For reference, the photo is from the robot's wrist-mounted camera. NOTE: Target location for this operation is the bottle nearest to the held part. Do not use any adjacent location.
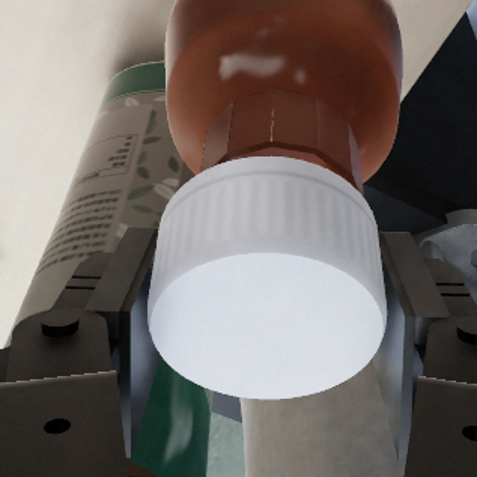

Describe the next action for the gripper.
Tilt the held part's tail end 4° nearer to the camera, pivoting on its leading end. Shift the held part 1.6 mm to the right and 3.9 mm further from the camera. Then push it straight on.
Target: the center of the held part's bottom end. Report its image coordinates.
(268, 232)
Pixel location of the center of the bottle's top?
(278, 210)
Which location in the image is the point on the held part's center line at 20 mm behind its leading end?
(266, 327)
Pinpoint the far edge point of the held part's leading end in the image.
(265, 302)
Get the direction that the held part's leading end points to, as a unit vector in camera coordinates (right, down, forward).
[0.01, -0.56, 0.83]
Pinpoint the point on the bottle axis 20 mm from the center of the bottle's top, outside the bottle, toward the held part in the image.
(274, 289)
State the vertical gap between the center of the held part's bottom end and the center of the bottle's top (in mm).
10.3 mm
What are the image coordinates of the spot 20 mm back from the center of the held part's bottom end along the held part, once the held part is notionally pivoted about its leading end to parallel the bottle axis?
(263, 320)
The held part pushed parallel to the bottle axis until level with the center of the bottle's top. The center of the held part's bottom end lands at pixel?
(270, 194)
